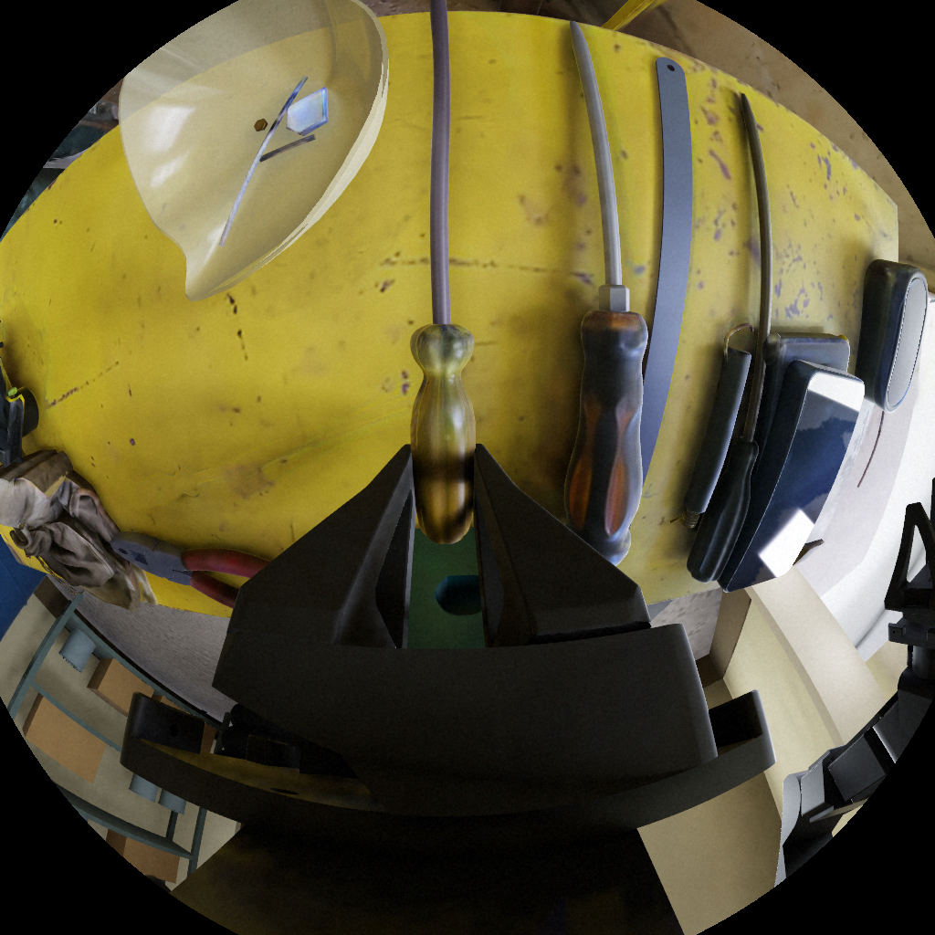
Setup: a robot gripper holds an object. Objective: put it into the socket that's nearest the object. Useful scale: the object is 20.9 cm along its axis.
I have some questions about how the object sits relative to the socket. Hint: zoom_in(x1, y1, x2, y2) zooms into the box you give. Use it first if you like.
zoom_in(300, 330, 620, 650)
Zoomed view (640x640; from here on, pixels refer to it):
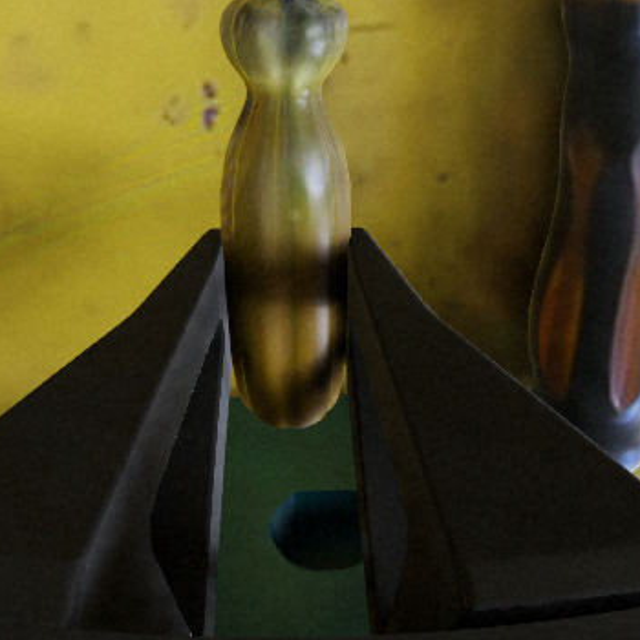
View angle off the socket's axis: 40 degrees
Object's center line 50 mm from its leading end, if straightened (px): x=276, y=142
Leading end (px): x=291, y=411

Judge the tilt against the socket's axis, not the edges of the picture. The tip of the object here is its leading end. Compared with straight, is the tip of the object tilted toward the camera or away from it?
The tip is tilted 4° toward the camera.

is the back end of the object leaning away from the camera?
yes
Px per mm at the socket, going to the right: 5.0
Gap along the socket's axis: 29.0 mm
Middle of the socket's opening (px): x=326, y=526
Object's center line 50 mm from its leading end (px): x=279, y=135
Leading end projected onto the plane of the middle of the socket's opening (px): x=298, y=516
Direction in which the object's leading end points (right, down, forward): [0.01, 0.90, 0.44]

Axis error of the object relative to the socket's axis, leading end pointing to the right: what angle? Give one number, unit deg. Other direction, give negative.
0

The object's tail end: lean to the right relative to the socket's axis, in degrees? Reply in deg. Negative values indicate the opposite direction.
0

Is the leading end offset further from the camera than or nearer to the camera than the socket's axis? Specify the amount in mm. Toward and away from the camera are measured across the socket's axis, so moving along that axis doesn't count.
Further, 2.8 mm
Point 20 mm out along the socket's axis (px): x=324, y=457
